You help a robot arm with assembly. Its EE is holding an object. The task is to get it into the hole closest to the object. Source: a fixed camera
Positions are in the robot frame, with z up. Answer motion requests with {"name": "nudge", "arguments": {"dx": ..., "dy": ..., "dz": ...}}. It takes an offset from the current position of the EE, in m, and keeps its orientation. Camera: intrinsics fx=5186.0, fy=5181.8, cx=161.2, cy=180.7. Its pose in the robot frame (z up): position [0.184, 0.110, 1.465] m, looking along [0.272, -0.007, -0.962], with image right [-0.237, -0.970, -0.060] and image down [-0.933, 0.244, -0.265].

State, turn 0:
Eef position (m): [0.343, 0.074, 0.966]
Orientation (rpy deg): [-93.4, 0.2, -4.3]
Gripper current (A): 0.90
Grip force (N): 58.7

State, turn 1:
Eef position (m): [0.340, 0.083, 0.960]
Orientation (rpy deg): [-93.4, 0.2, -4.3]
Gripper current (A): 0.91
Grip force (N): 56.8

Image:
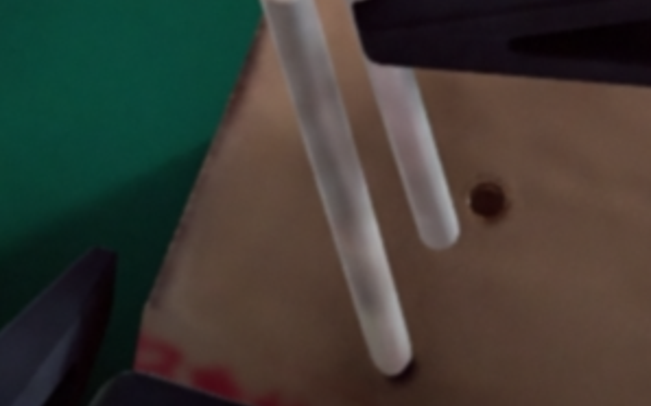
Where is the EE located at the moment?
[0.340, 0.083, 0.960]
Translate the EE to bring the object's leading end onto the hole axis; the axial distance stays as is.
{"name": "nudge", "arguments": {"dx": 0.005, "dy": -0.007, "dz": 0.000}}
